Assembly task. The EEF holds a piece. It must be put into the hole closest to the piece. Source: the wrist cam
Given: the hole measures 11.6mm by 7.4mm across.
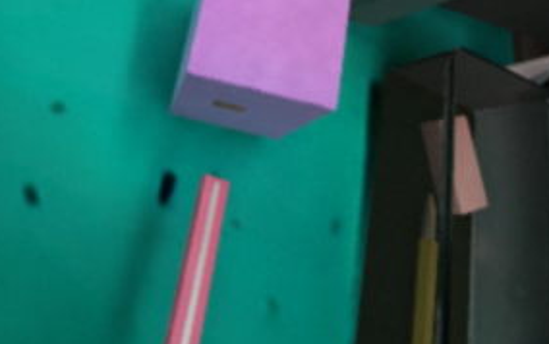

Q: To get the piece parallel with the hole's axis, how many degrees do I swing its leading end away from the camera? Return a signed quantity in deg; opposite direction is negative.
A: -13
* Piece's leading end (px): (215, 179)
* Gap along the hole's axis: 30.0 mm
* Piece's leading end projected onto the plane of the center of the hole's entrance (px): (229, 106)
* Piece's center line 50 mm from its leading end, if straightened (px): (188, 318)
